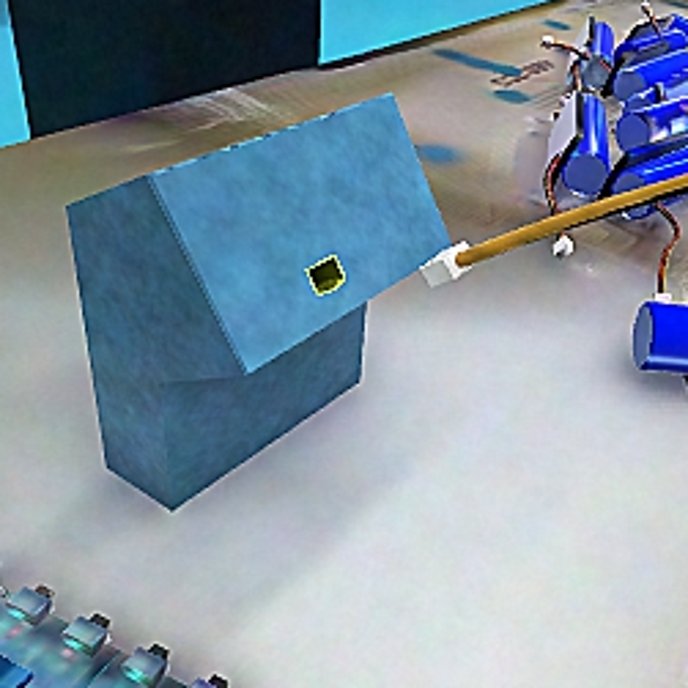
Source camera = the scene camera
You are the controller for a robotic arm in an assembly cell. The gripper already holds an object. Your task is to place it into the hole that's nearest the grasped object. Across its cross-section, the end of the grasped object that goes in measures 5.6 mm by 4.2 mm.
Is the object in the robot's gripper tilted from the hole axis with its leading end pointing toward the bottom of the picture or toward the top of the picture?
Down
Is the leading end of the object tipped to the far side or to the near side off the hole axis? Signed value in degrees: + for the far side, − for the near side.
4
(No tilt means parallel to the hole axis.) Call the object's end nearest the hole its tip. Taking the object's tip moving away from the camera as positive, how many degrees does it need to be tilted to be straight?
-4°
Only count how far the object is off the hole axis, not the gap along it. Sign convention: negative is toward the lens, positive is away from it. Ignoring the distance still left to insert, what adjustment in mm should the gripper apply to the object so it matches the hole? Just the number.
8
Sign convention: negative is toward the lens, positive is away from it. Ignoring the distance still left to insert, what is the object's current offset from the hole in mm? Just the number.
-8
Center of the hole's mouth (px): [327, 276]
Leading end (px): [437, 270]
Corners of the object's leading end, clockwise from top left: [418, 269], [441, 251], [455, 271], [432, 289]
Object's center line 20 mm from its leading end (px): [531, 219]
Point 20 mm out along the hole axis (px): [404, 261]
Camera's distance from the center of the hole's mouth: 14.8 cm
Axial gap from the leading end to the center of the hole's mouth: 34 mm
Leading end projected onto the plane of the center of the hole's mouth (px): [292, 295]
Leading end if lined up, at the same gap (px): [470, 249]
